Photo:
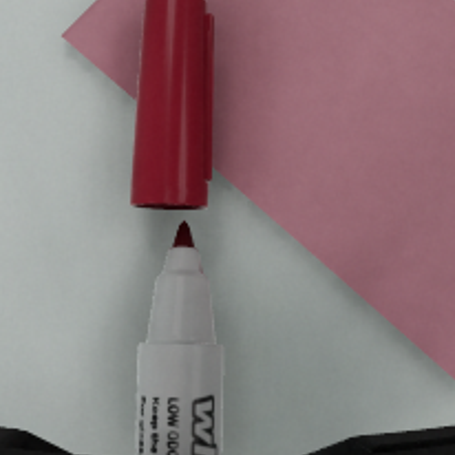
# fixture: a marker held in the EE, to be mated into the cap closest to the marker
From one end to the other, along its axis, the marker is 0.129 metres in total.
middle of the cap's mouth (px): [168, 207]
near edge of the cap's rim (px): [168, 204]
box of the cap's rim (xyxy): [134, 204, 203, 209]
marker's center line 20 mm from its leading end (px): [181, 319]
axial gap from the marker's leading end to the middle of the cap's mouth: 2.5 mm
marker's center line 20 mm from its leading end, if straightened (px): [181, 318]
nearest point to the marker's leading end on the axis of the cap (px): [168, 219]
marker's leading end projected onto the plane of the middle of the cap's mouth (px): [184, 208]
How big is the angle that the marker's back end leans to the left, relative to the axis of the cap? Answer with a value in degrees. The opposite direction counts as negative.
0
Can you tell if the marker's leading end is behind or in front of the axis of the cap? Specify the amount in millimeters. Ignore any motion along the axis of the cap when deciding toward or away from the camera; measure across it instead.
Can't tell exactly from this view: somewhere between 7.0 mm in front and 17.0 mm behind. I'd look again from closer, or from another side.
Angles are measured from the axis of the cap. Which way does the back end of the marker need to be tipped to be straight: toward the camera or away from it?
The back end needs to be tipped away from the camera.
